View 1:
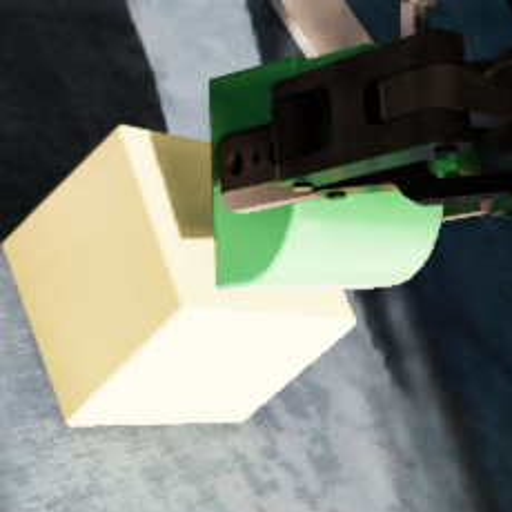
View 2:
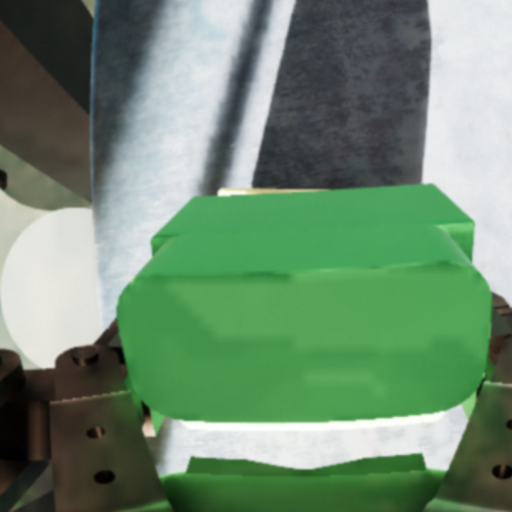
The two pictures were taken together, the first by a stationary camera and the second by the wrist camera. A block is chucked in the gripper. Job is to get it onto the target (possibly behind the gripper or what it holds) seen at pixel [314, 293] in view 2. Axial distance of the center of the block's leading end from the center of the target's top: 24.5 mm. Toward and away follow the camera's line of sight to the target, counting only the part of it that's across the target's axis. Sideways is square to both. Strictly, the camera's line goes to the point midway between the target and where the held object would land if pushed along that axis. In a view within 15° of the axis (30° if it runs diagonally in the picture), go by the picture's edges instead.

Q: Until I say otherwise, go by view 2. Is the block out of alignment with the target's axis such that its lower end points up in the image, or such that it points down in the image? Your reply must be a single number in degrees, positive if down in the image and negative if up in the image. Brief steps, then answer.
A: Lower end at (313, 299)
50 mm back along its center line: (310, 407)
If it were straight, that would be at (313, 286)
The difference has a component of 123.7 px down in the image
At about 5.31 px/mm, that's 123.7 / 5.31 = 23.3 mm
Its tail end leans asin(23.3 / 50) = 28° that way, so its lower end points up in the image
Answer: -28

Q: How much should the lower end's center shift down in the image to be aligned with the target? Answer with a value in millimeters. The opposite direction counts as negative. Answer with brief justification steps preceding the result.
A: Lower end at (313, 299), target at (314, 293)
Gap along the axis ≈ 24.5 mm
Pushed straight on, it lands at (313, 302)
Its miss has a component of 9.2 px down in the image
Scale that way ≈ 3.03 px/mm
Offset = 9.2 / 3.03 = 3.0 mm
Answer: -3.0

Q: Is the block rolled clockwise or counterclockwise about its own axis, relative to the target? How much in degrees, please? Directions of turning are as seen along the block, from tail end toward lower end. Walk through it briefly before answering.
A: Across its lower end, its midline runs from (193, 301) to (434, 290)
Matched to the target, that would run from (192, 293) to (434, 298)
So it's rolled about 4° counterclockwise
Answer: 4° counterclockwise
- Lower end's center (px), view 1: (291, 191)
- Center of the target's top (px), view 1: (242, 227)
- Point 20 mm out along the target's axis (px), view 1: (280, 191)
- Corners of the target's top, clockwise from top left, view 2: (211, 185), (421, 188), (424, 399), (199, 394)
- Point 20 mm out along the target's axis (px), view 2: (314, 289)
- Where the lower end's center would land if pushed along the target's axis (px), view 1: (245, 234)

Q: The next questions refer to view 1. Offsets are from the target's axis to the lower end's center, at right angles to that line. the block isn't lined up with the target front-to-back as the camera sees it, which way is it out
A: forward, toward the camera
